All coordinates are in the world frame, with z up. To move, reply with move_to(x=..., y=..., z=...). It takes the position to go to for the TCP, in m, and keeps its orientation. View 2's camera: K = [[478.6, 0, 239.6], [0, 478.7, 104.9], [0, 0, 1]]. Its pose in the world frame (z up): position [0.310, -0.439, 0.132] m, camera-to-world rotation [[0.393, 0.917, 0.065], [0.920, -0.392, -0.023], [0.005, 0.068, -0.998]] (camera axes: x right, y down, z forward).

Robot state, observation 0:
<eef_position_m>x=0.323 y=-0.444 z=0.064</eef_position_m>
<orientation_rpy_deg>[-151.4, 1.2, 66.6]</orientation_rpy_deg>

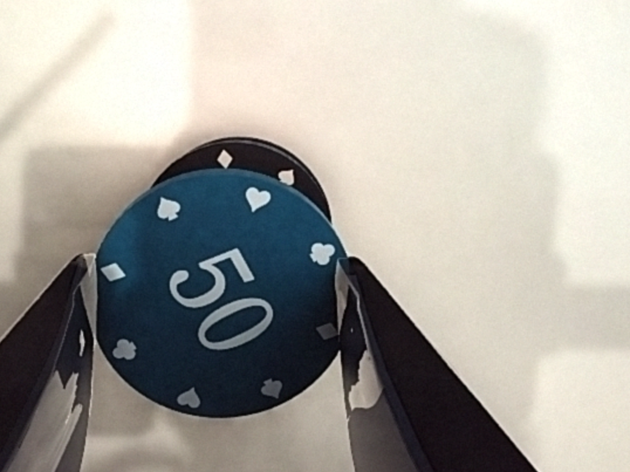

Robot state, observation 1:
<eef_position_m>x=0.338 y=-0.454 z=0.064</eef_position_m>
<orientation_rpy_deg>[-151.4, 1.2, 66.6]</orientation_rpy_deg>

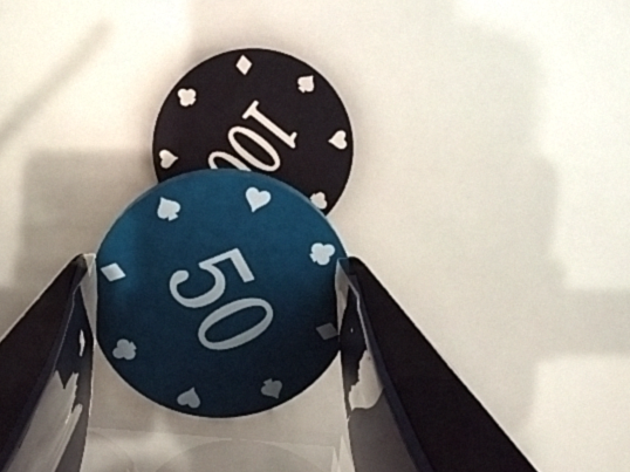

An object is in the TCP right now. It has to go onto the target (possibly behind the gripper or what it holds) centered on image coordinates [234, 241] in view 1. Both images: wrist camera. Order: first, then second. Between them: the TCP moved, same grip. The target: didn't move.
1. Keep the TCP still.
move_to(x=0.338, y=-0.454, z=0.064)
